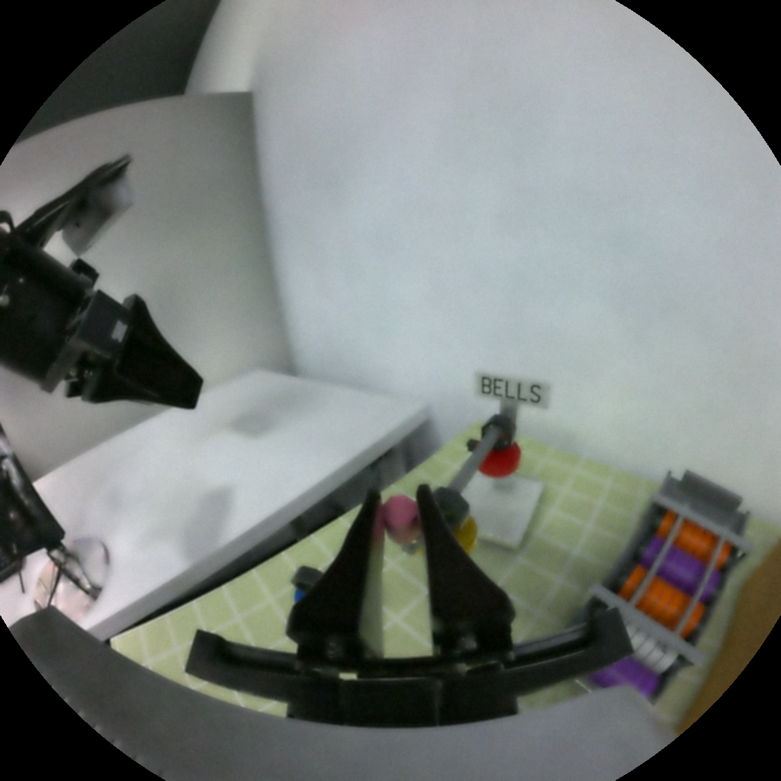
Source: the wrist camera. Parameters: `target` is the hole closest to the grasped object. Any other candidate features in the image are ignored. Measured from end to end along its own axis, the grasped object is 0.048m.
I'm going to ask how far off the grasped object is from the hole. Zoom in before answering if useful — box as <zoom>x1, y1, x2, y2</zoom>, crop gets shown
<zoom>350, 480, 450, 580</zoom>
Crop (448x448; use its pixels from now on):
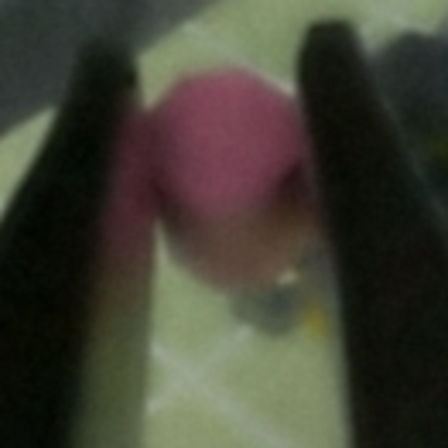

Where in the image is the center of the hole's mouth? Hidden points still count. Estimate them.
(284, 261)

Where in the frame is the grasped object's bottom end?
(250, 311)

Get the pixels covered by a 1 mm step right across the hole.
7.7

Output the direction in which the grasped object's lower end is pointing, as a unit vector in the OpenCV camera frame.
[0.10, 0.77, 0.63]

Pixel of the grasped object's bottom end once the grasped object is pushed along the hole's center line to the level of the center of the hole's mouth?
(252, 323)

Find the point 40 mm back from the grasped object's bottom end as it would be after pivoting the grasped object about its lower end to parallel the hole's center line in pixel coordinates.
(215, 93)

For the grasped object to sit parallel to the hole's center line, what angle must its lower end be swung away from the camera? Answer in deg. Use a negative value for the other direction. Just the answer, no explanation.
-15

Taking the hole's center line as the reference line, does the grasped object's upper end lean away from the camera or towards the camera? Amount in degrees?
towards, 15°

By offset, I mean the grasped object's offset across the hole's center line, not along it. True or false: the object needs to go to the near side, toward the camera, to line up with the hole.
False

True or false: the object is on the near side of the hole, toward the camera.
True

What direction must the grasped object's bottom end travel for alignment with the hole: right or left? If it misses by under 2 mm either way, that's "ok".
right

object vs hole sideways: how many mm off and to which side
5 mm, left

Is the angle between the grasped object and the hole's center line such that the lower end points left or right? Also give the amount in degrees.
0°
